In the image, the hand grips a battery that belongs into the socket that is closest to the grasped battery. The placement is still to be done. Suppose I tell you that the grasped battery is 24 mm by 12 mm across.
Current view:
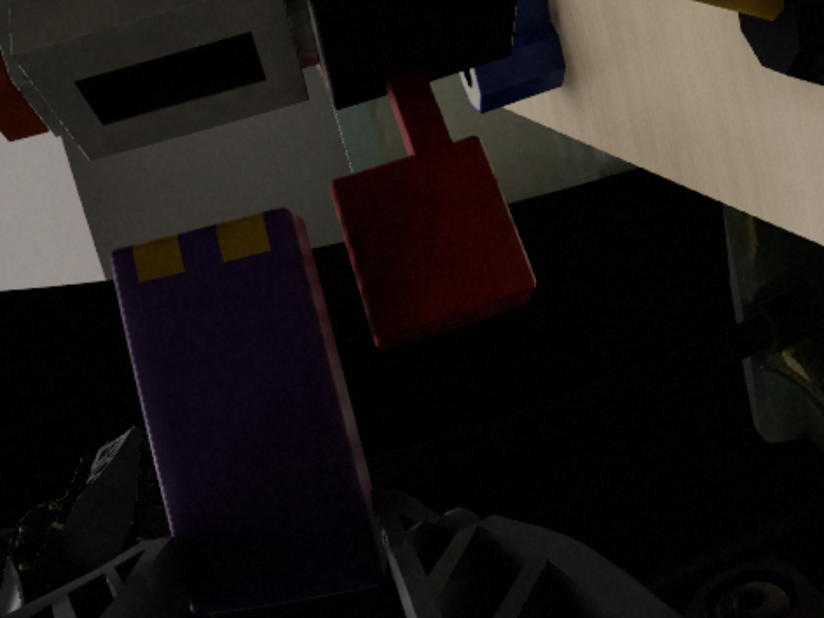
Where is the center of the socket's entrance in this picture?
(173, 81)
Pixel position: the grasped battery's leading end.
(207, 232)
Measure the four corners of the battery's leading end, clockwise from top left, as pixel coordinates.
(105, 249), (288, 203), (303, 212), (135, 255)
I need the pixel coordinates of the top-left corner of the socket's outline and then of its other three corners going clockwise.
(72, 81), (251, 30), (267, 80), (102, 126)
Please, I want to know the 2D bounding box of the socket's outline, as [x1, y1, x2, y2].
[72, 30, 267, 126]
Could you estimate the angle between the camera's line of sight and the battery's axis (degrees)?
82.4 degrees
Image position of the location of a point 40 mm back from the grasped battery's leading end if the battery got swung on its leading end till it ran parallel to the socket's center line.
(274, 535)
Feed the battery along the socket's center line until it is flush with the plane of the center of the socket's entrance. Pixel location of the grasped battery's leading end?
(177, 88)
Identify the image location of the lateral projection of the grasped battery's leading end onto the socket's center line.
(202, 226)
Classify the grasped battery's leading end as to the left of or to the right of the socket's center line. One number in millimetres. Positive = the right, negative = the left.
0
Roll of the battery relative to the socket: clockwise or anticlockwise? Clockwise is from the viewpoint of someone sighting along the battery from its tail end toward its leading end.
Anticlockwise
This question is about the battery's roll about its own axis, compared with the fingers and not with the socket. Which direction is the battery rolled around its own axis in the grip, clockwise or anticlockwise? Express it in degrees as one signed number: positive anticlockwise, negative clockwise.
5.3
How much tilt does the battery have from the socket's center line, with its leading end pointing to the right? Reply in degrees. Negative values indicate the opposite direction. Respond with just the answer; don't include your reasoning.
-1.0
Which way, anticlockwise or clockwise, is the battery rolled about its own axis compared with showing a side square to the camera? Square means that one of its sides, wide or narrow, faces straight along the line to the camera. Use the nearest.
Anticlockwise
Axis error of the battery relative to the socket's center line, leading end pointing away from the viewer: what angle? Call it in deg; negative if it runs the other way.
-15.4
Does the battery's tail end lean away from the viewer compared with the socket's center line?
Yes
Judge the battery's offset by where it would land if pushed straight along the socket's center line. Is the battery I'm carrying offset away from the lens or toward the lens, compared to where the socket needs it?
It's offset away from the lens.
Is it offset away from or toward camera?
Away
